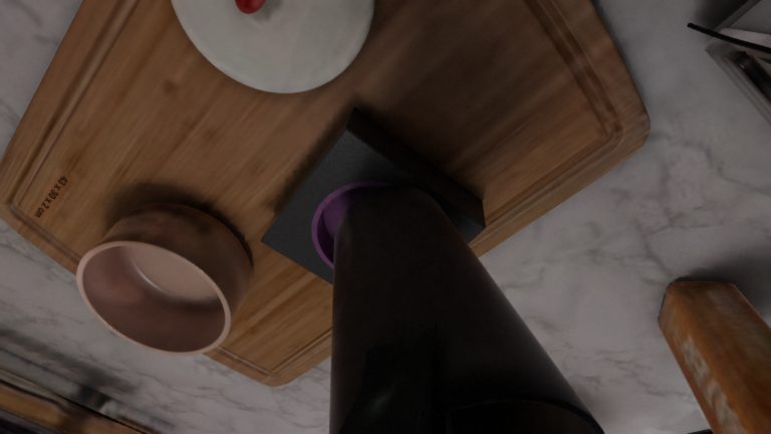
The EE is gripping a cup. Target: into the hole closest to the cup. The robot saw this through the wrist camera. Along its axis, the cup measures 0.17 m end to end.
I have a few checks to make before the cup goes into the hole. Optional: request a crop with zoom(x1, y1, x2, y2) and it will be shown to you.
zoom(250, 34, 650, 434)
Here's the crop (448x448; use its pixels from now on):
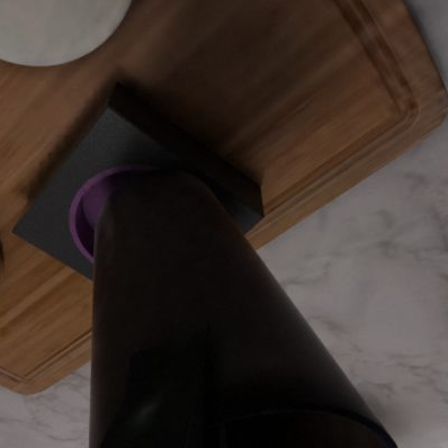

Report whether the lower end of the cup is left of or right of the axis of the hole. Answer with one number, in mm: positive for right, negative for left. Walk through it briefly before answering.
Leading end at (157, 226), hole at (136, 225)
Gap along the axis ≈ 9.8 mm
Pushed straight in, it lands at (159, 216)
Its miss has a component of 20.4 px right
Scale that way ≈ 1.73 px/mm
Offset = 20.4 / 1.73 = 11.8 mm
Answer: 11.8

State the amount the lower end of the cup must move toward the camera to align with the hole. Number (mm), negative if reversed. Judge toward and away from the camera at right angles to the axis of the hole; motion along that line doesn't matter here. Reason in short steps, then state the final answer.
Leading end at (157, 226), hole at (136, 225)
Gap along the axis ≈ 9.8 mm
Pushed straight in, it lands at (159, 216)
Its miss has a component of 12.7 px toward the camera
Scale that way ≈ 1.4 px/mm
Offset = 12.7 / 1.4 = 9.1 mm
Answer: -9.1

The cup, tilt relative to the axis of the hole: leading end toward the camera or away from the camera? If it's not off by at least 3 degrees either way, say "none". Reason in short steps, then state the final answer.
Leading end at (157, 226)
50 mm back along its center line: (173, 277)
If it were straight, that would be at (148, 288)
The difference has a component of 12.1 px toward the camera
At about 1.57 px/mm, that's 12.1 / 1.57 = 7.7 mm
Its back end leans asin(7.7 / 50) = 9° that way, so its leading end points away from the camera
Answer: Away

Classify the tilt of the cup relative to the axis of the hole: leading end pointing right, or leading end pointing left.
Left
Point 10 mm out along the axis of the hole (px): (134, 236)
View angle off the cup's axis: 30 degrees
